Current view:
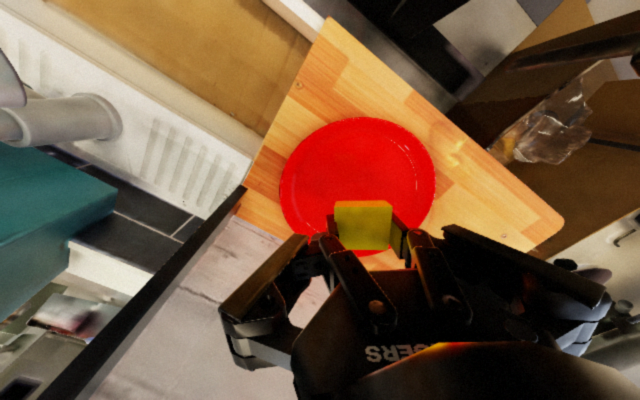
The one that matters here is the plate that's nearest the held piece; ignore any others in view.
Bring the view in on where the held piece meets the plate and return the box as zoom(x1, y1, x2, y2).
zoom(210, 0, 510, 300)
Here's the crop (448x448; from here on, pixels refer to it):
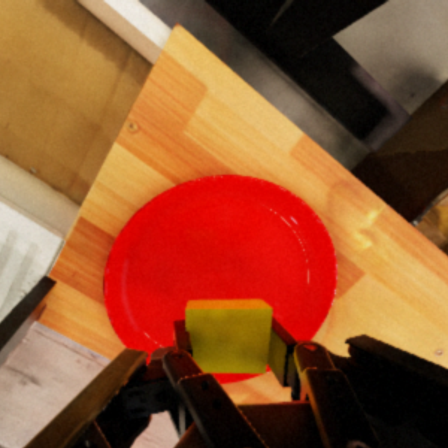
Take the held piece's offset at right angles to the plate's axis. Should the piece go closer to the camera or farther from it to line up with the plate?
Farther
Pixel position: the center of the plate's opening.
(217, 298)
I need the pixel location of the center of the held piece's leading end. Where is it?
(224, 328)
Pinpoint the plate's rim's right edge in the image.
(334, 266)
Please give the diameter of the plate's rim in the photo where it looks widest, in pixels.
231
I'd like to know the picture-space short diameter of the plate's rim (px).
201
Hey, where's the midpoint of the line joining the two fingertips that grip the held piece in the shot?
(222, 332)
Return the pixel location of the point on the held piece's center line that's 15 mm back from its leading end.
(225, 343)
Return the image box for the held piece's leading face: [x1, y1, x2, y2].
[188, 298, 262, 355]
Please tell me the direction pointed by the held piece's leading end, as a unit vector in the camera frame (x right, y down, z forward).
[0.12, -0.47, 0.87]
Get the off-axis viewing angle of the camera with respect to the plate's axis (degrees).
28
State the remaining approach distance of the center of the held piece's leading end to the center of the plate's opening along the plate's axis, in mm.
Can't tell exactly at this size: about 58 to 84 mm. A closer look would settle it.
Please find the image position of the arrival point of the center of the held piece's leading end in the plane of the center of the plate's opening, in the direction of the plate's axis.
(211, 282)
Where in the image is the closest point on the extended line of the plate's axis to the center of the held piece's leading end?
(231, 347)
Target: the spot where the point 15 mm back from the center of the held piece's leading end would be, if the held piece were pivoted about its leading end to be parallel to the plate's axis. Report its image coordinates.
(228, 343)
